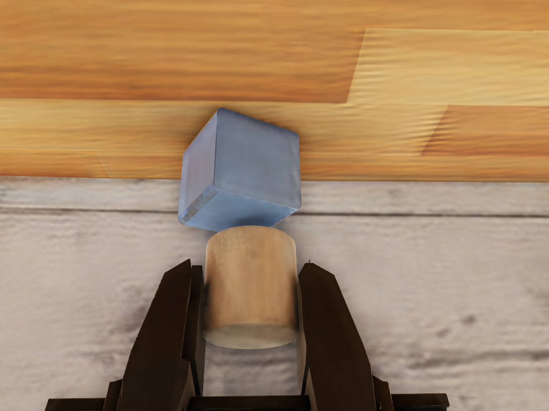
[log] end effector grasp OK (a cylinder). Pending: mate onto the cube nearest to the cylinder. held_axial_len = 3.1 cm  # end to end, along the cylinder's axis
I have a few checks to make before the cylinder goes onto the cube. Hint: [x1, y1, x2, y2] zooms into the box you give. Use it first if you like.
[140, 130, 370, 360]
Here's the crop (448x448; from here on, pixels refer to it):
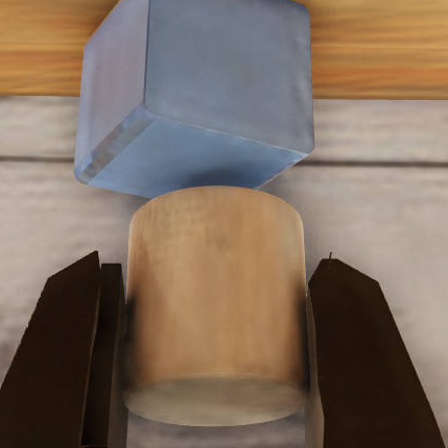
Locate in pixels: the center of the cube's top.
(190, 170)
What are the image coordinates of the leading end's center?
(216, 222)
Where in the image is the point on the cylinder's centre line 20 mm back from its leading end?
(216, 337)
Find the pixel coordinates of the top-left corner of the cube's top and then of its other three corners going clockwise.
(73, 183), (145, 113), (314, 156), (226, 214)
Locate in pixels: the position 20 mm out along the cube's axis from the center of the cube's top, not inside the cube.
(187, 288)
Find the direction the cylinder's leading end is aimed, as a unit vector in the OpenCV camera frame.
[-0.02, -0.86, 0.50]
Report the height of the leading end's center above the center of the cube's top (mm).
6.3 mm
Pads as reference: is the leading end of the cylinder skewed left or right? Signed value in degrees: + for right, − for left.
0
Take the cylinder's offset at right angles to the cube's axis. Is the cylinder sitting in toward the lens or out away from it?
out
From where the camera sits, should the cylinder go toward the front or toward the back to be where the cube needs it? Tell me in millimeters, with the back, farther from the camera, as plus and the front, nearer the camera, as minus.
-7.4 mm
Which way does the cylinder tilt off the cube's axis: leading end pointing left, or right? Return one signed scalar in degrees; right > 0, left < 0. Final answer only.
-1
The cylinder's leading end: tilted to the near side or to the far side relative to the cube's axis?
far side
